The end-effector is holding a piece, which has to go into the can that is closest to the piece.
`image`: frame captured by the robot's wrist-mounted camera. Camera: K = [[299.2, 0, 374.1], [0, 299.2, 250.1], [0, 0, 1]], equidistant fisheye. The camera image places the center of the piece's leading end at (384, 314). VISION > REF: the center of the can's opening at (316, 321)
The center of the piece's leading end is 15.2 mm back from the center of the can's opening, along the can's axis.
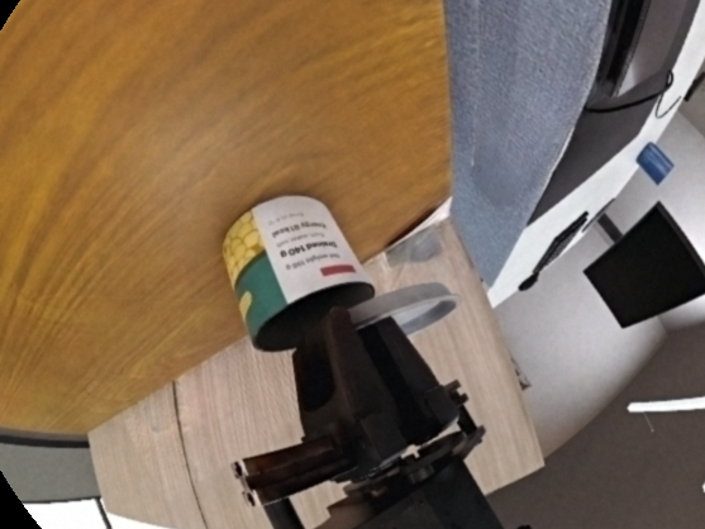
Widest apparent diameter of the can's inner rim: 127 px
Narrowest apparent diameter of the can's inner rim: 44 px
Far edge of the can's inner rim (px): (329, 334)
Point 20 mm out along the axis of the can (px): (334, 358)
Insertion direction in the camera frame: [-0.48, -0.76, 0.43]
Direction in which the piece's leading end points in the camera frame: [-0.33, -0.84, 0.43]
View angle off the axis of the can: 71°
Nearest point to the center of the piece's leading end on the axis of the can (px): (329, 349)
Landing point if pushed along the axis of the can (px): (368, 286)

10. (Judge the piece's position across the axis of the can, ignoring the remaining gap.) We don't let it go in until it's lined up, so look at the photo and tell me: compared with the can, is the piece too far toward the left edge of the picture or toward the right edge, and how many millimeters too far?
Toward the right edge, 29.5 mm

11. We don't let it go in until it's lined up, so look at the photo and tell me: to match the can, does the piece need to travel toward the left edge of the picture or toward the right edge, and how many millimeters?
Toward the left edge, 29.5 mm

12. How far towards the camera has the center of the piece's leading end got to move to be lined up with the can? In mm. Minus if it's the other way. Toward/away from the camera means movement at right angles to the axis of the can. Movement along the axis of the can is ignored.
-8.6

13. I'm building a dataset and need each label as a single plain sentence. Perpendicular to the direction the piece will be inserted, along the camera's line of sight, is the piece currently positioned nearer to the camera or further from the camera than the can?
It is positioned nearer to the camera.

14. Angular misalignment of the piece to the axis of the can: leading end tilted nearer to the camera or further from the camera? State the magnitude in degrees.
Nearer, 1°
